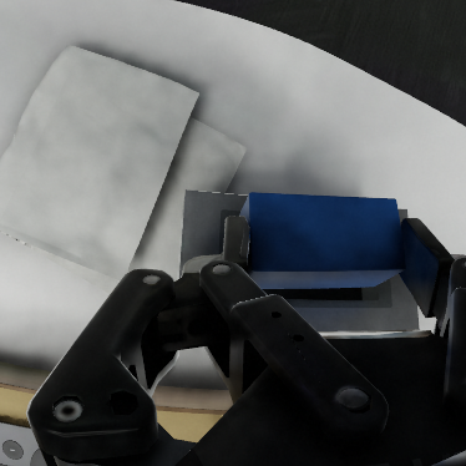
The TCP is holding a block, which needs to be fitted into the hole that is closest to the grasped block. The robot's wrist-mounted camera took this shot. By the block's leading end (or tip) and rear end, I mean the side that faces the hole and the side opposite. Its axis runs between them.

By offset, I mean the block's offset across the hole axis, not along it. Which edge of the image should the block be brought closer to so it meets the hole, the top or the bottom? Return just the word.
bottom

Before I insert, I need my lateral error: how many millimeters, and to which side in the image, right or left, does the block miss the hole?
1.7 mm, left

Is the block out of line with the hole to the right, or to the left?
left

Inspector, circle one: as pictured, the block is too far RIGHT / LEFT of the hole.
Left

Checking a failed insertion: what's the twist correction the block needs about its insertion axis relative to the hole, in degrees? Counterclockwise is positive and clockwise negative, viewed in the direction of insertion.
-2.8°

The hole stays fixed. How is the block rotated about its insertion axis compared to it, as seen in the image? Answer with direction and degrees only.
counterclockwise 2.8 degrees

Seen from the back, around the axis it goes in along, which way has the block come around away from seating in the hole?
Counterclockwise
